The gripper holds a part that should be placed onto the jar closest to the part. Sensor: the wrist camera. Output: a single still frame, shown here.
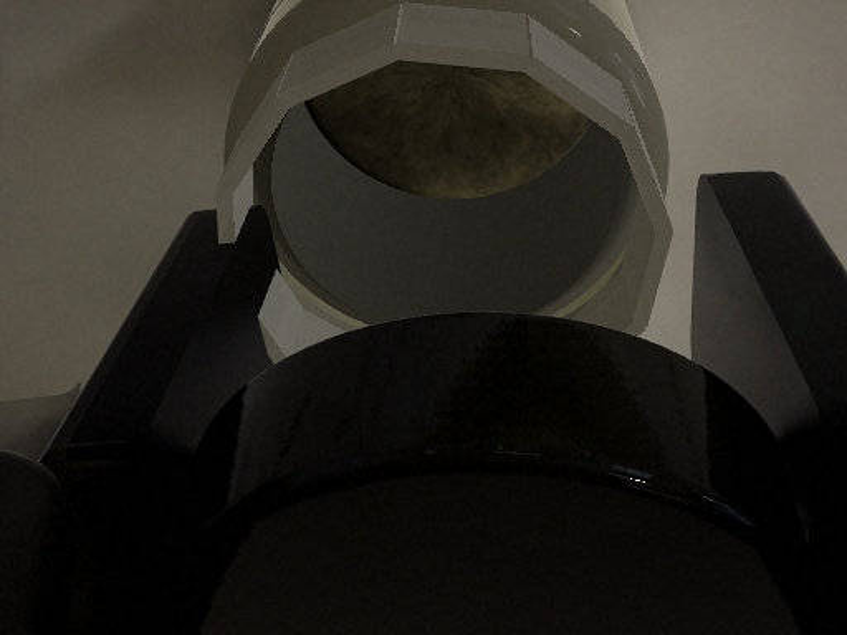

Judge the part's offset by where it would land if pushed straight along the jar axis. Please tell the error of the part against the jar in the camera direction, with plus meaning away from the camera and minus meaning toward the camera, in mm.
+11 mm

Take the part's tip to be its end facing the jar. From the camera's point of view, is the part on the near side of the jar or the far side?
The far side.

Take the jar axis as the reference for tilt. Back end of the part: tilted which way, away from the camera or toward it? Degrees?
Away from the camera, 6.4°

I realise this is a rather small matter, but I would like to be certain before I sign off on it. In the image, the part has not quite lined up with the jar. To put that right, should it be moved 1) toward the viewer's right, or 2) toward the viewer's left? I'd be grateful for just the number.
2

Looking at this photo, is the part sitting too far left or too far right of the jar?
It's sitting too far right.
